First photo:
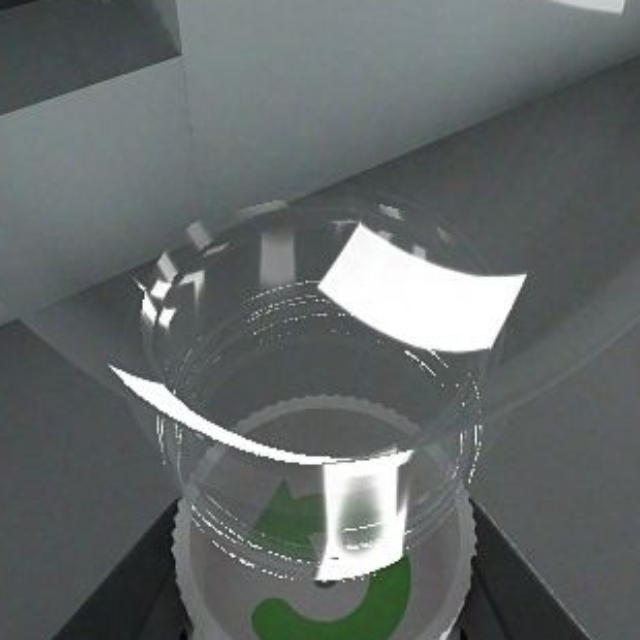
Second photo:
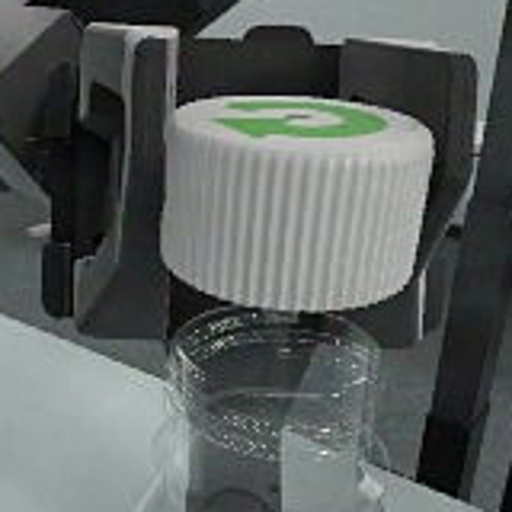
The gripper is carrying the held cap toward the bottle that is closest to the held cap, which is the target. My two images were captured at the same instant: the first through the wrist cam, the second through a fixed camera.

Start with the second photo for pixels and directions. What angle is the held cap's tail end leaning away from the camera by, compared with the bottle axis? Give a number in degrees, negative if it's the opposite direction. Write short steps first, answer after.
If it were straight, the held cap would be seen about 72° from end-on
It's seen about 67° from end-on
Its tail end leans 72 - 67 = 5° towards the camera, so its leading end points away from the camera
=> -5
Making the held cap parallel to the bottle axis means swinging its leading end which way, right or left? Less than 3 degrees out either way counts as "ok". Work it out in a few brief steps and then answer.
Leading end at (285, 251)
10 mm back along its center line: (292, 175)
If it were straight, that would be at (290, 174)
The difference has a component of 1.7 px right
At about 8.27 px/mm, that's 1.7 / 8.27 = 0.2 mm
Its tail end leans asin(0.2 / 10) = 1° that way, so its leading end points left
=> ok
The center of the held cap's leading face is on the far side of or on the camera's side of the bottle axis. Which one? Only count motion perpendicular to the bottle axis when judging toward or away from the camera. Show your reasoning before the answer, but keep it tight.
The second photo: leading end at (285, 251), bottle at (276, 342)
The first photo: leading end at (326, 528), bottle at (321, 444)
Let g be the gap along the axis, d the offset away from the second photo's camera, and s the offset to the right in the second photo
s ≈ 0.3 mm
In the second photo it looks 11.6 mm out along the axis: 0.9 g + 0.44 d = 11.6
In the first photo it looks 8.6 mm out along the axis: 0.52 g + 0.85 d - 0.12 s = 8.6
Solving: g = 11.3 mm, d = 3.2 mm
=> far side
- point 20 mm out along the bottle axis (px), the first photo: (318, 537)
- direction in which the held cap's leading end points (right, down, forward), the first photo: [0.05, -0.60, -0.80]
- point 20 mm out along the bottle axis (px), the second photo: (287, 190)
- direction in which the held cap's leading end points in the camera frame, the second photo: [-0.04, 0.89, 0.45]
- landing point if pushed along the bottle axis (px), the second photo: (279, 332)
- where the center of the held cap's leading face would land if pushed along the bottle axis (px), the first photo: (328, 473)
